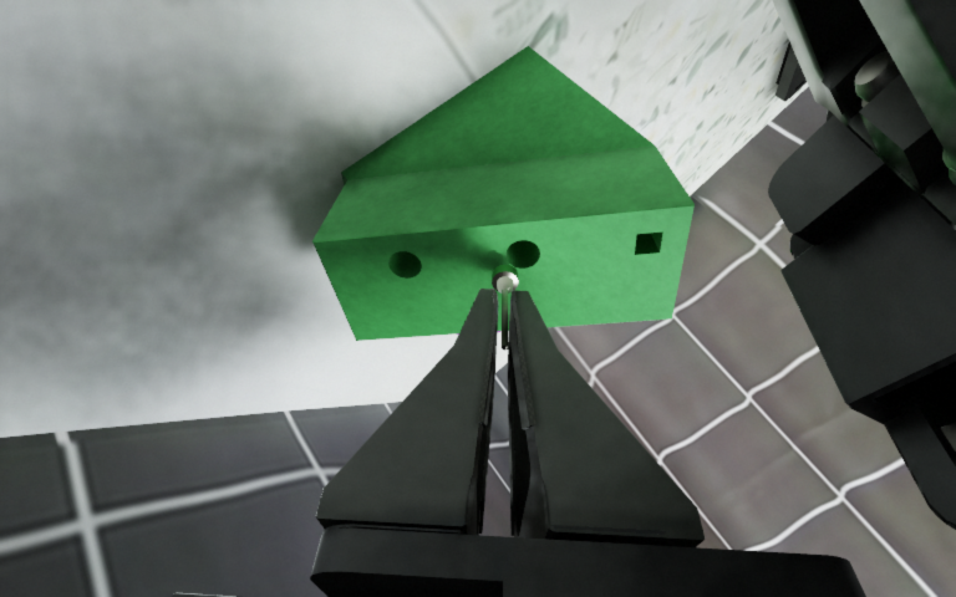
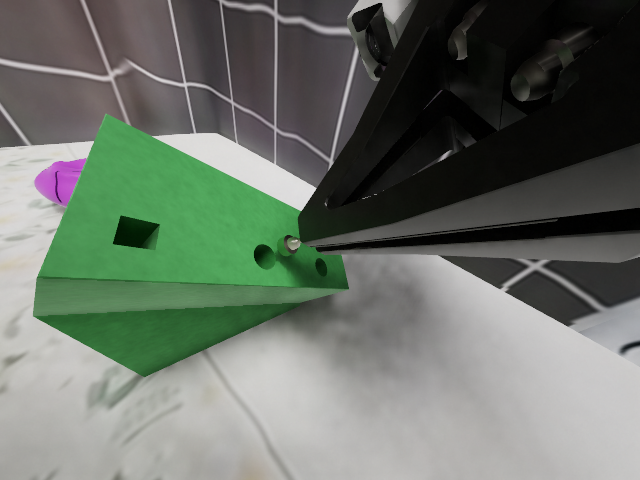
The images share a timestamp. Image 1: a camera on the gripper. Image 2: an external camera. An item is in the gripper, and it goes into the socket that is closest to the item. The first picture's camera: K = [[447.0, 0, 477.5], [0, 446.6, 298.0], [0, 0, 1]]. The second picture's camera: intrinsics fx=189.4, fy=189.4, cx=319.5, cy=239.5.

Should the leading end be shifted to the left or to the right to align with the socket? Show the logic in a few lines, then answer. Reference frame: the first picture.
Leading end at (505, 275), socket at (522, 254)
Gap along the axis ≈ 5.4 mm
Pushed straight in, it lands at (504, 265)
Its miss has a component of 18.4 px to the left
Scale that way ≈ 3.05 px/mm
Offset = 18.4 / 3.05 = 6.0 mm
Answer: Right
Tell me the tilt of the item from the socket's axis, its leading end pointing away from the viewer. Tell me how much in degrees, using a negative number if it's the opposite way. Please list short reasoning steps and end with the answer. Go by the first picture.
If it were straight, the item would be seen about 38° from end-on
It's seen about 35° from end-on
Its tail end leans 38 - 35 = 3° toward the viewer, so its leading end points away from the viewer
Answer: 3
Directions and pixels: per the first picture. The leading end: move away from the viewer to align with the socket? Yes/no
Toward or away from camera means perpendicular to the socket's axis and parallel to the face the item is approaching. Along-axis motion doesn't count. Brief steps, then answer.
The first picture: leading end at (505, 275), socket at (522, 254)
The second picture: leading end at (284, 247), socket at (265, 256)
Let g be the gap along the axis, d the offset away from the first picture's camera, and s the offset to the right in the first picture
s ≈ -6.0 mm
In the first picture it looks 6.2 mm out along the axis: 0.57 g + 0.82 d + 0.03 s = 6.2
In the second picture it looks -0.1 mm across the axis (down is positive): -0.84 d - 0.54 s = -0.1
Solving: g = 5.5 mm, d = 4.0 mm
Answer: No
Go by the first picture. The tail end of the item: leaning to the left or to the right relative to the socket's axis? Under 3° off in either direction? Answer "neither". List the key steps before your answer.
Leading end at (505, 275)
30 mm back along its center line: (505, 338)
If it were straight, that would be at (505, 342)
The difference has a component of 0.7 px to the left
At about 3.69 px/mm, that's 0.7 / 3.69 = 0.2 mm
Its tail end leans asin(0.2 / 30) = 0° that way
Answer: neither
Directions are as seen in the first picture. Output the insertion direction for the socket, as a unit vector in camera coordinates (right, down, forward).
[0.04, -0.65, 0.76]
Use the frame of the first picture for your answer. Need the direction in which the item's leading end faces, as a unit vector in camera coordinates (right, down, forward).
[0.05, -0.61, 0.79]
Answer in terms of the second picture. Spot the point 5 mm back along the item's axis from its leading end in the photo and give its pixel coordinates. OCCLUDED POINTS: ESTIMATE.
(292, 243)
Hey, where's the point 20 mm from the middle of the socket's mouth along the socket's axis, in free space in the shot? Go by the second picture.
(300, 239)
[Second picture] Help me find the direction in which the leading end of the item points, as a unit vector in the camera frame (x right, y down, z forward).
[-0.79, 0.31, 0.52]
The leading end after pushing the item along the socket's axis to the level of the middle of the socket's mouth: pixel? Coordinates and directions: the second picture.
(276, 251)
